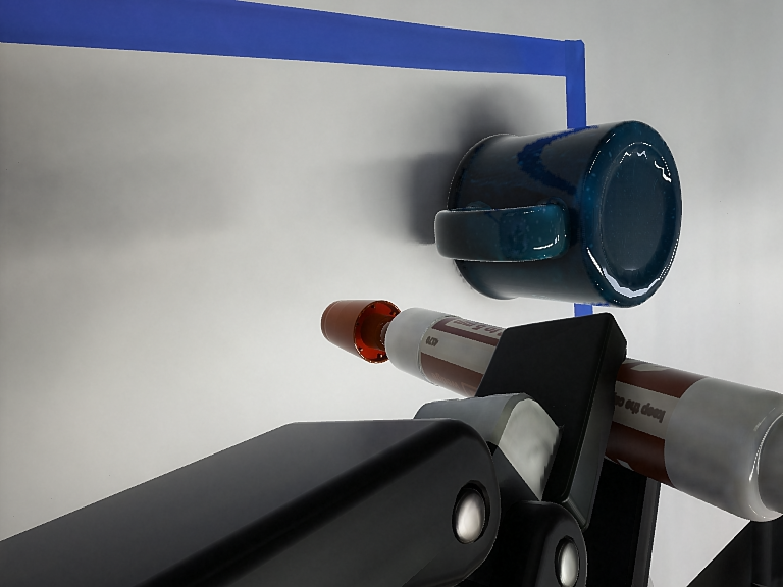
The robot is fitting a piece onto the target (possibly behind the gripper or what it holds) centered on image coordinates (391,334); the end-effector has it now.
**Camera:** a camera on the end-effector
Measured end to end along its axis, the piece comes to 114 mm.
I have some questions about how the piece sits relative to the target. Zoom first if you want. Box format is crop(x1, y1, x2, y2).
crop(350, 250, 540, 440)
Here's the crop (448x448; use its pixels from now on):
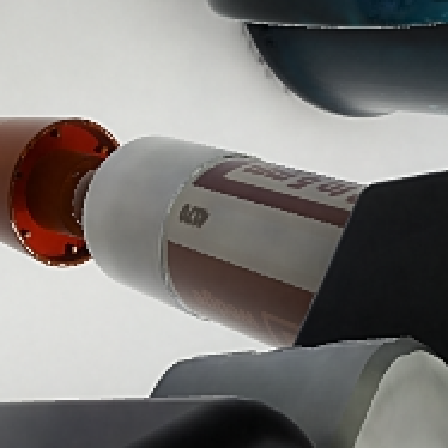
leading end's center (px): (149, 211)
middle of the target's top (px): (98, 199)
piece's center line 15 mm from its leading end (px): (223, 236)
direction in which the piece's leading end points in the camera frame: [-0.49, -0.10, 0.87]
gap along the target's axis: 10 mm
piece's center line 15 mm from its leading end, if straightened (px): (238, 232)
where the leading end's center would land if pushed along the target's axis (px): (96, 199)
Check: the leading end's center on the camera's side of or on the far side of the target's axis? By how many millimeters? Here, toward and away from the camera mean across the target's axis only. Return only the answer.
0 mm
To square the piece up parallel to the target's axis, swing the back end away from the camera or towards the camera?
away
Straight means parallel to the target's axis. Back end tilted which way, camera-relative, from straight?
Toward the camera.
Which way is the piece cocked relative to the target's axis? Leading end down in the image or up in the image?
up
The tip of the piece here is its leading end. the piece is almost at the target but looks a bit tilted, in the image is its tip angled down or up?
its tip is angled up.
